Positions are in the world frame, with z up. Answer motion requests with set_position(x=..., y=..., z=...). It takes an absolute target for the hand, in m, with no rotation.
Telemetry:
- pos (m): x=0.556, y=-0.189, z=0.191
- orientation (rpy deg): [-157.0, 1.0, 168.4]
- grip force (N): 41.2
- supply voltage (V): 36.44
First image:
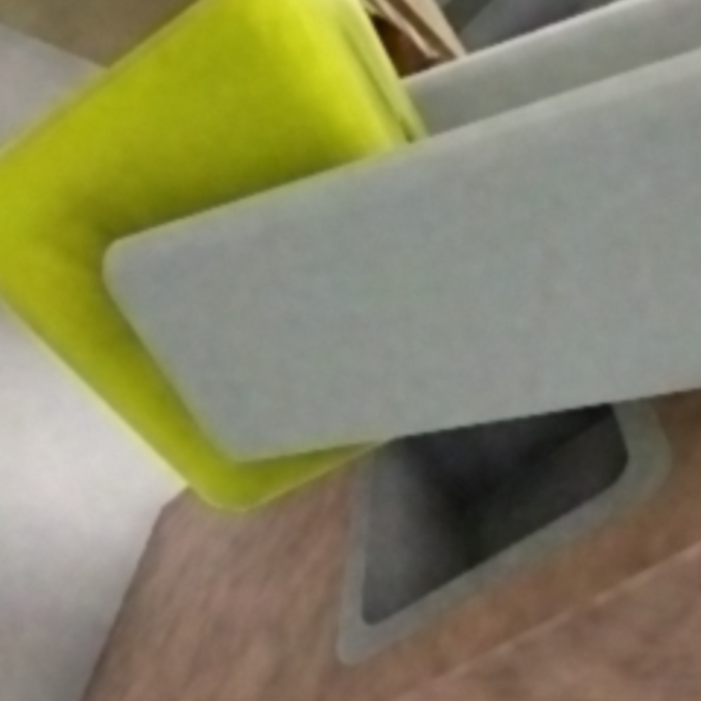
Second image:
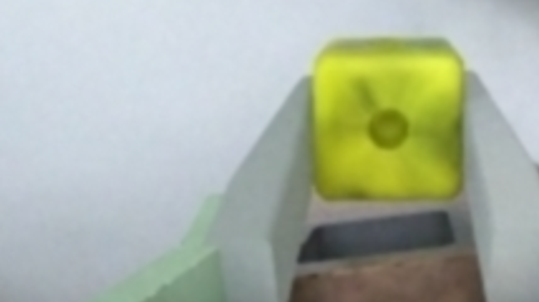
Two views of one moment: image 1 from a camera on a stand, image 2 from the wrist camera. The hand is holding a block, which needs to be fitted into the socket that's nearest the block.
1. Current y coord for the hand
-0.189 m

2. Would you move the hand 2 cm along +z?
set_position(x=0.556, y=-0.189, z=0.211)
